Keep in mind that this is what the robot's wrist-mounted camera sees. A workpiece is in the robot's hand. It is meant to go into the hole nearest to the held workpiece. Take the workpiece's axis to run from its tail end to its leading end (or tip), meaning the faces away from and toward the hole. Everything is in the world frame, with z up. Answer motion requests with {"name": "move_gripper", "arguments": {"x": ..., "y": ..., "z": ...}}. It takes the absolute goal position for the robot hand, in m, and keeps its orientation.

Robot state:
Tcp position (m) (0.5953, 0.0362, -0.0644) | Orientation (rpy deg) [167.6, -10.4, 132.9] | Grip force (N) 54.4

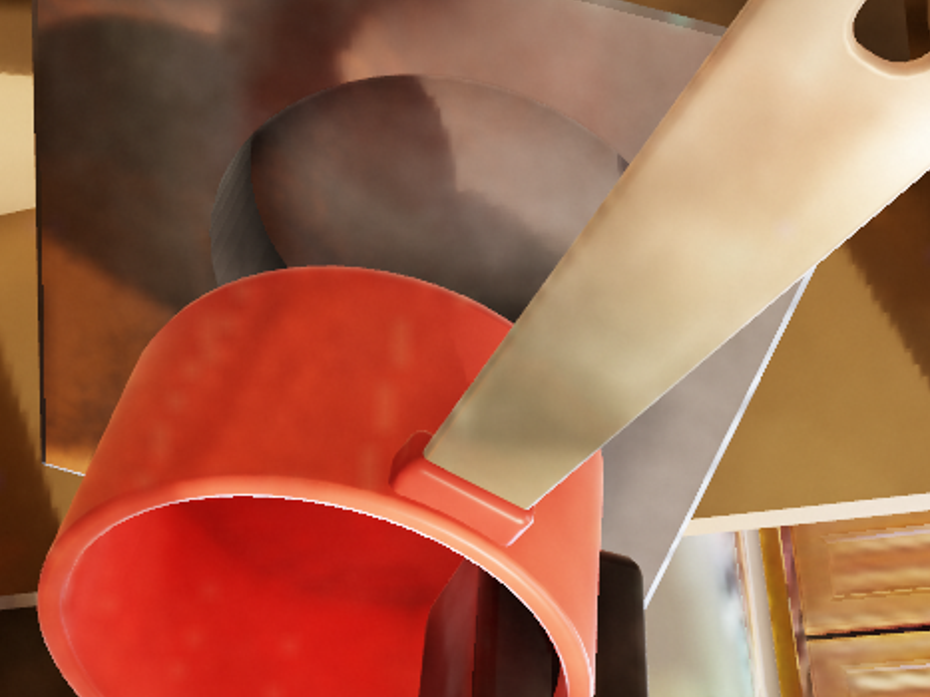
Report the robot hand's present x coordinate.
0.5953 m
